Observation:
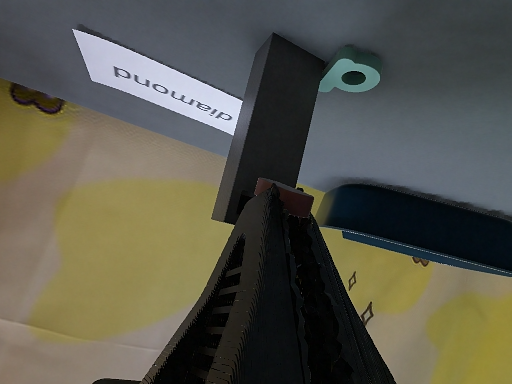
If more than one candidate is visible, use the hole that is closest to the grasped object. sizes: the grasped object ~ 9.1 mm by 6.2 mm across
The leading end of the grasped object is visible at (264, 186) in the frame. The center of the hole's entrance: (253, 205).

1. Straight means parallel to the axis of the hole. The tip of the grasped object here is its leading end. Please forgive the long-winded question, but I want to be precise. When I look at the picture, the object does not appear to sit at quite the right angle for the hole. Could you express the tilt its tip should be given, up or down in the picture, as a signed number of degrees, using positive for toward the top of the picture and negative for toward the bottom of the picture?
-12.7°
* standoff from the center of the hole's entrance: 20.9 mm
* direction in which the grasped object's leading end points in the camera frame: [-0.33, -0.20, 0.92]
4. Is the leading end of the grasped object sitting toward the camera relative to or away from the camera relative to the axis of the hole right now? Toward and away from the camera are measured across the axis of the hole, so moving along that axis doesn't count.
toward
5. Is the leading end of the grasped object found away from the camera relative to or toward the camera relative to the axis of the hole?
toward
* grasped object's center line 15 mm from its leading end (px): (281, 195)
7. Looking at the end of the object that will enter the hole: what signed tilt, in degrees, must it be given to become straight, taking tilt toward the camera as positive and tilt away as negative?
4.1°
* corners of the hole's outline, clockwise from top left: (242, 189), (269, 197), (263, 221), (235, 213)
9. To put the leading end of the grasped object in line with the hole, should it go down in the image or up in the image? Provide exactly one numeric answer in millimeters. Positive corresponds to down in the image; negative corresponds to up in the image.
7.3
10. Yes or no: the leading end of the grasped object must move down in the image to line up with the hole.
yes
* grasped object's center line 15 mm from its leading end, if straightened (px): (284, 184)
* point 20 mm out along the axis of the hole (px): (274, 206)
